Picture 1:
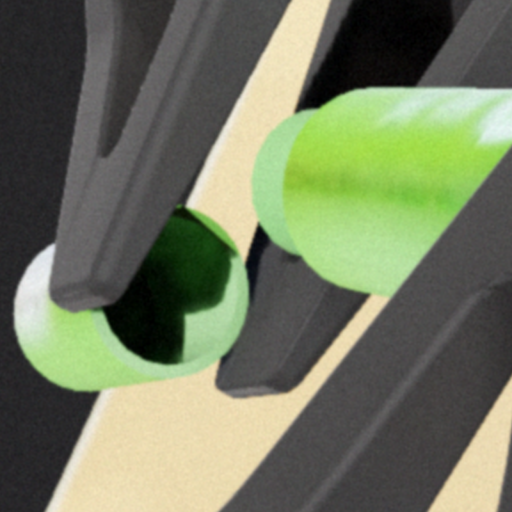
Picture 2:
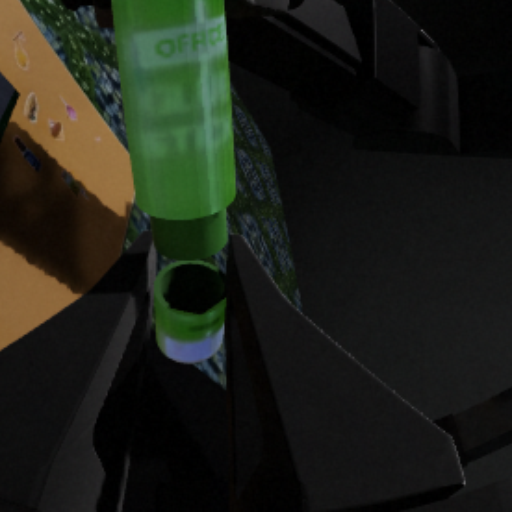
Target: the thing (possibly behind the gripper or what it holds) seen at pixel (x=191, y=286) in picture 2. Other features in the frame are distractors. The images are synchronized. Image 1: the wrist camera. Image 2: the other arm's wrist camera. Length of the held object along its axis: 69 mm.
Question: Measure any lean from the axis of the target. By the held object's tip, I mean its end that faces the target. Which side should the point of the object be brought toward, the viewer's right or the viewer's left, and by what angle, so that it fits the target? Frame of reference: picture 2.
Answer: The viewer's left, 6.1°

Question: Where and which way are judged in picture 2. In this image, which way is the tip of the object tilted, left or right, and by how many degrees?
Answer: Right, 6.1 degrees

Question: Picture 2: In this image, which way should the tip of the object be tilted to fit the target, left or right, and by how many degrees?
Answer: Left, 6.1 degrees

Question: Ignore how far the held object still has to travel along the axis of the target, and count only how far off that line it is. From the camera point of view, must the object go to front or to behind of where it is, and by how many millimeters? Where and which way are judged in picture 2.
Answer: To behind, 8.8 mm

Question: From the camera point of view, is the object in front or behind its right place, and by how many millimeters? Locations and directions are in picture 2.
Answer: In front, 8.8 mm

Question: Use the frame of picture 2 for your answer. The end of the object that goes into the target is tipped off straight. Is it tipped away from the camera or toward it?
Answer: toward

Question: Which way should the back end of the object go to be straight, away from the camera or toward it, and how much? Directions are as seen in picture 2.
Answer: Toward the camera, 11.0 degrees.

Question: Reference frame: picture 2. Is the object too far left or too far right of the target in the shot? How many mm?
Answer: Left, 0.7 mm

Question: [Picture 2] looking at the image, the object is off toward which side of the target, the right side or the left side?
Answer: the left side

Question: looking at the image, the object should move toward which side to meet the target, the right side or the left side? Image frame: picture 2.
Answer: the right side
